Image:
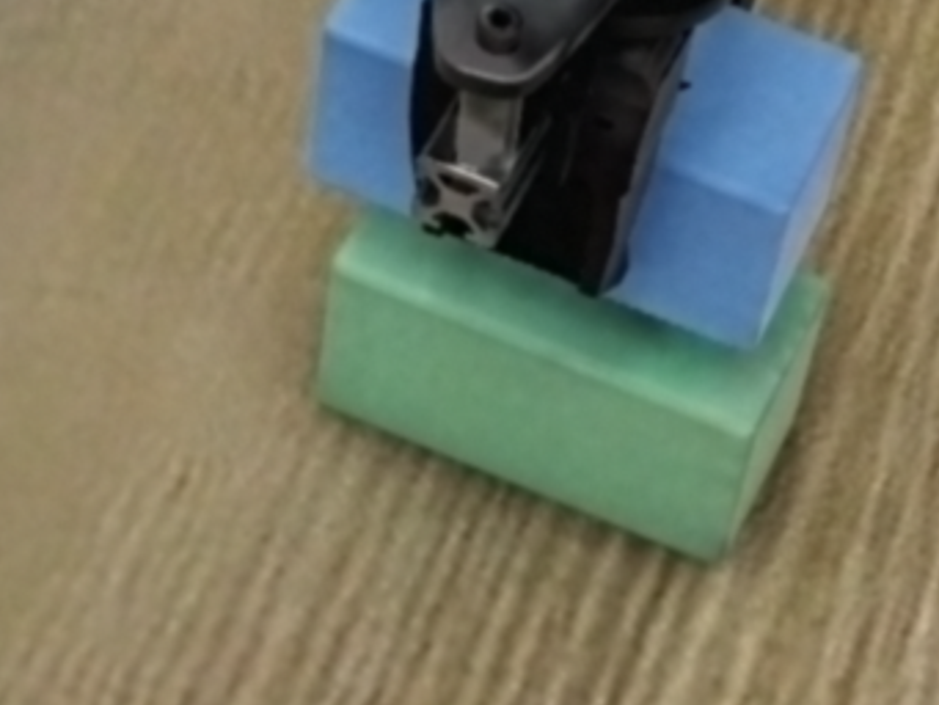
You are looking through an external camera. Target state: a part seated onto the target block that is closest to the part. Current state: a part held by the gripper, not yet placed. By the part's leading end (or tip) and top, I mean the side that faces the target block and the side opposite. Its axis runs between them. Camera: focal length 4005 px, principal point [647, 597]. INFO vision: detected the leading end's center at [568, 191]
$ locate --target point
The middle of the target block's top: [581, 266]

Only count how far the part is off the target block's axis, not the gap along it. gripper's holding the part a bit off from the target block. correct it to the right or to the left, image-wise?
to the right

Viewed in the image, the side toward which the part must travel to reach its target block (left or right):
Right

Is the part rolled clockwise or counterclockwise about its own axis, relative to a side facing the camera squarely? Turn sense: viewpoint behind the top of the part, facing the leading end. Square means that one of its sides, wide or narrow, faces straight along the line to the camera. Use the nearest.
Clockwise

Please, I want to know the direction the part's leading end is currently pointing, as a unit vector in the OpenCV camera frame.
[-0.14, 0.57, 0.81]

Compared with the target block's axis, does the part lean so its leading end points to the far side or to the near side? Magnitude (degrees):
Far side, 0.1°

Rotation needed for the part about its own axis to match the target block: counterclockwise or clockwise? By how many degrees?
Counterclockwise, 1.1°

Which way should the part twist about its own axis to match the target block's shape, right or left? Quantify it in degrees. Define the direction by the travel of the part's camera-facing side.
Right, 1.1°

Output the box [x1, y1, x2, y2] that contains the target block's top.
[325, 111, 831, 428]

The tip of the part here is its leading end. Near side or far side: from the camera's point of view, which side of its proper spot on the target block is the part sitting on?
Far side

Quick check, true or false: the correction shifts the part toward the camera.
True

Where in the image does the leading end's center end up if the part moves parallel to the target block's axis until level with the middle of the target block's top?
[558, 247]
